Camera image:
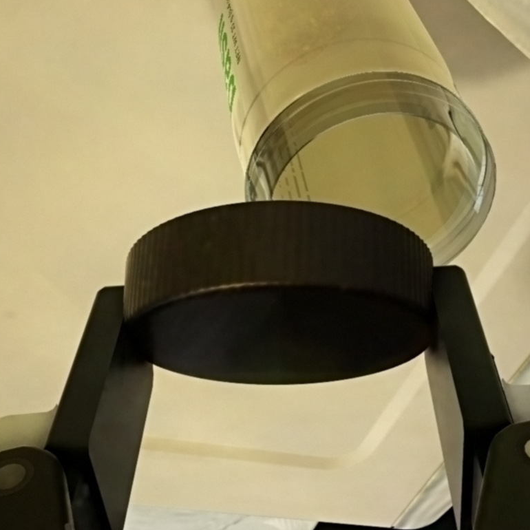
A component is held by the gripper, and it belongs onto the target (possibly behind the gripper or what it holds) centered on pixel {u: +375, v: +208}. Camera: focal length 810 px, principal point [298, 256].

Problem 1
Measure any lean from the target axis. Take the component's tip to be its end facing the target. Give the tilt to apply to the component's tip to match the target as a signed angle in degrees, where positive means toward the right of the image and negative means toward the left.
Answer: -12°
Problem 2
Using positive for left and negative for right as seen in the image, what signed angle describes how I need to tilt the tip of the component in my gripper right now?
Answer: 12°
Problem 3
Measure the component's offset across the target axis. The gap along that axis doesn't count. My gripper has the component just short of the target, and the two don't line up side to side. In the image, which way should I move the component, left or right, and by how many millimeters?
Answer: Right, 19.0 mm
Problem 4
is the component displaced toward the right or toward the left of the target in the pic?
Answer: toward the left
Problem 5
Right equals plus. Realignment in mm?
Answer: 19.0 mm
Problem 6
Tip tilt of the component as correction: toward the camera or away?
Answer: As correction, the tip should be tilted 22° away from the camera.
